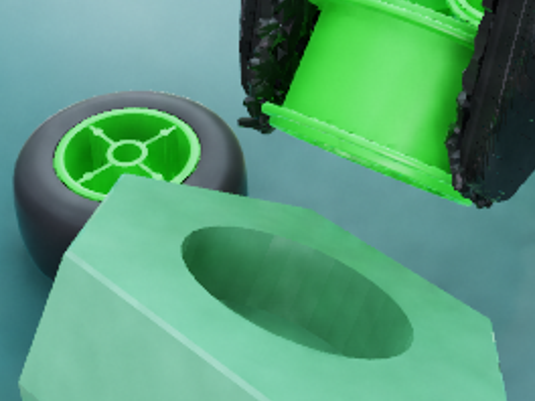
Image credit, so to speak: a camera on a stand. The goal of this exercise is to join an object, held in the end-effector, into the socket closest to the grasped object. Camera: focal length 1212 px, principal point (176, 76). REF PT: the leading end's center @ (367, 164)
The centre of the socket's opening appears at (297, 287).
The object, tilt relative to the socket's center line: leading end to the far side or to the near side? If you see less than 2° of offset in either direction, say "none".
Near side
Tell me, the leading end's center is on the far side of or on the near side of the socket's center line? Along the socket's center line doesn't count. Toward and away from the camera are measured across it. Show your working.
Leading end at (367, 164), socket at (297, 287)
Gap along the axis ≈ 19.9 mm
Pushed straight in, it lands at (317, 284)
Its miss has a component of 11.3 px to the far side
Scale that way ≈ 2.55 px/mm
Offset = 11.3 / 2.55 = 4.4 mm
So: Far side
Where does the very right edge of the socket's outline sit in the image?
(413, 339)
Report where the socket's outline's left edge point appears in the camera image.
(184, 237)
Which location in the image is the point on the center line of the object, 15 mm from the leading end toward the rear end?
(406, 68)
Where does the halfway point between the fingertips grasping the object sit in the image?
(364, 155)
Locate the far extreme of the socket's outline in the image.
(314, 248)
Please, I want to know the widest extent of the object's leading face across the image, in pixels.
242
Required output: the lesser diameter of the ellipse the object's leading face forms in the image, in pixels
8
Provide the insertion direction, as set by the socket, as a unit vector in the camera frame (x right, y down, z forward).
[-0.33, 0.91, 0.26]
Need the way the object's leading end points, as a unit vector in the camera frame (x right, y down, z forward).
[-0.38, 0.92, -0.04]
